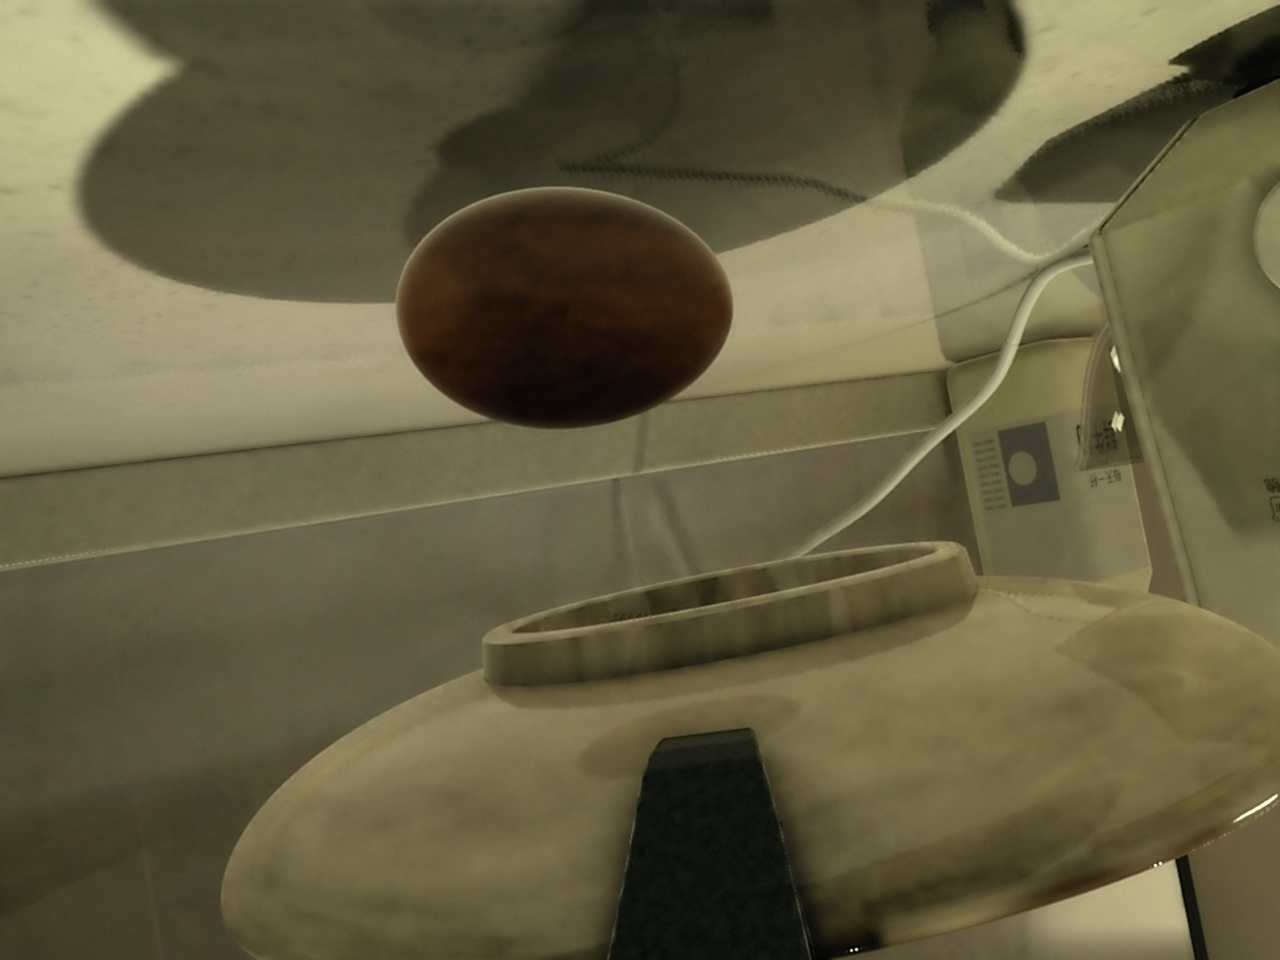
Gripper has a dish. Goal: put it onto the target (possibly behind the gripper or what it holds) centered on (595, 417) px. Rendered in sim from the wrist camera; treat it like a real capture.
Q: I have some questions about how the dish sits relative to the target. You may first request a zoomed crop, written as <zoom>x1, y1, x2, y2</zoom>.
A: <zoom>400, 160, 1050, 810</zoom>
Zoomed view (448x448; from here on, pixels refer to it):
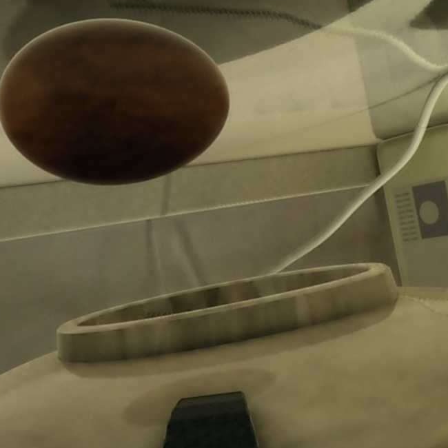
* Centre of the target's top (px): (134, 177)
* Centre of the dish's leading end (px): (222, 292)
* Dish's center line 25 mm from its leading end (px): (241, 386)
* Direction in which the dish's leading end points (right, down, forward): [-0.19, -0.98, 0.04]
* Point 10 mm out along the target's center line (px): (141, 215)
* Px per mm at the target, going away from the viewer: 0.4
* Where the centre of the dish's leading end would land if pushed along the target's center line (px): (199, 168)
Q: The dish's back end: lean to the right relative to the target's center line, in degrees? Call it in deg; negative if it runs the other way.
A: 1
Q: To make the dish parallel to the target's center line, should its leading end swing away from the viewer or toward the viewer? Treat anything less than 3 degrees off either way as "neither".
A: neither
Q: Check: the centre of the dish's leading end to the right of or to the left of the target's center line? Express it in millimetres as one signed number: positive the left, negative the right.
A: -17.0
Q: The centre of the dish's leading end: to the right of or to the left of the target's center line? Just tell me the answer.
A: Right
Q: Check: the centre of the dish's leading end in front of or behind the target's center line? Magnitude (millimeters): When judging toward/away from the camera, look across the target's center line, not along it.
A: Hard to tell from this view: somewhere between 3.0 mm behind and 13.0 mm behind. A closer look or another angle would help.
